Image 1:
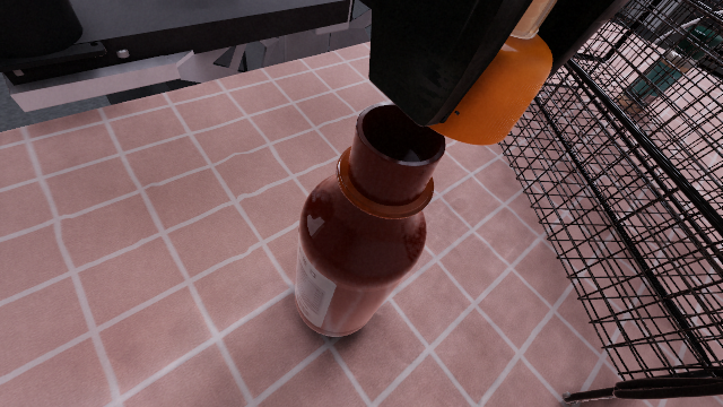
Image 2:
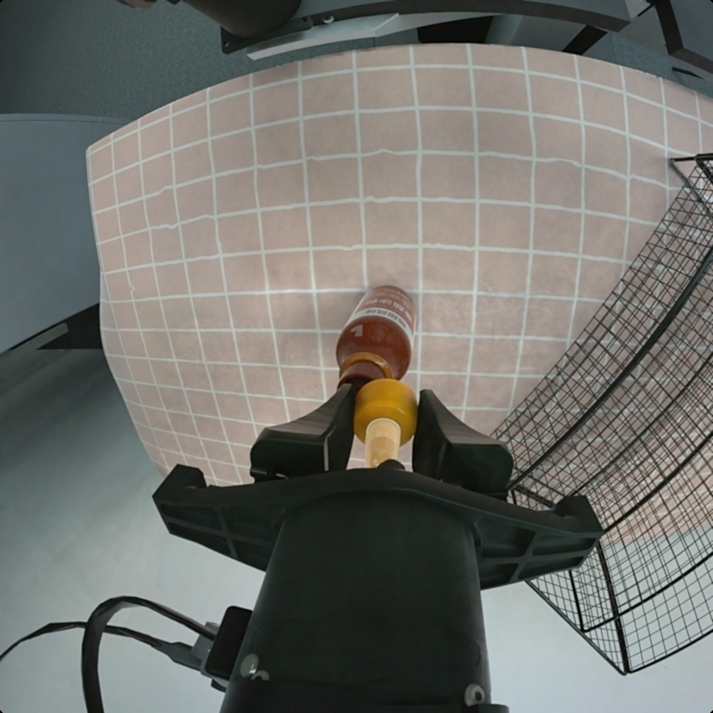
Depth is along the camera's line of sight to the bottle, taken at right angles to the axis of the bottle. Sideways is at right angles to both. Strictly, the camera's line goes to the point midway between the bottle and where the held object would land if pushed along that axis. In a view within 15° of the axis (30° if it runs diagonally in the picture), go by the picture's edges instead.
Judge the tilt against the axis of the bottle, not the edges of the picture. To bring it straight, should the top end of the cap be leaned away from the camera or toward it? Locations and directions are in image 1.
Lean it 4 degrees toward the camera.

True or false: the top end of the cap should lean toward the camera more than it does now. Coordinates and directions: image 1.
True

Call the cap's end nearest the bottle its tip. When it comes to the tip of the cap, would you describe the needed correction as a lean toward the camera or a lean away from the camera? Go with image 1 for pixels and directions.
Away

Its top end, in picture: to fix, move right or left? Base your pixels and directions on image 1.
left

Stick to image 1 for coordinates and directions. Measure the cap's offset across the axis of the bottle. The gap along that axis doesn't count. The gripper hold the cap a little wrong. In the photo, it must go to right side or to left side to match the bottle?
Left side

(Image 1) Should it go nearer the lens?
Yes
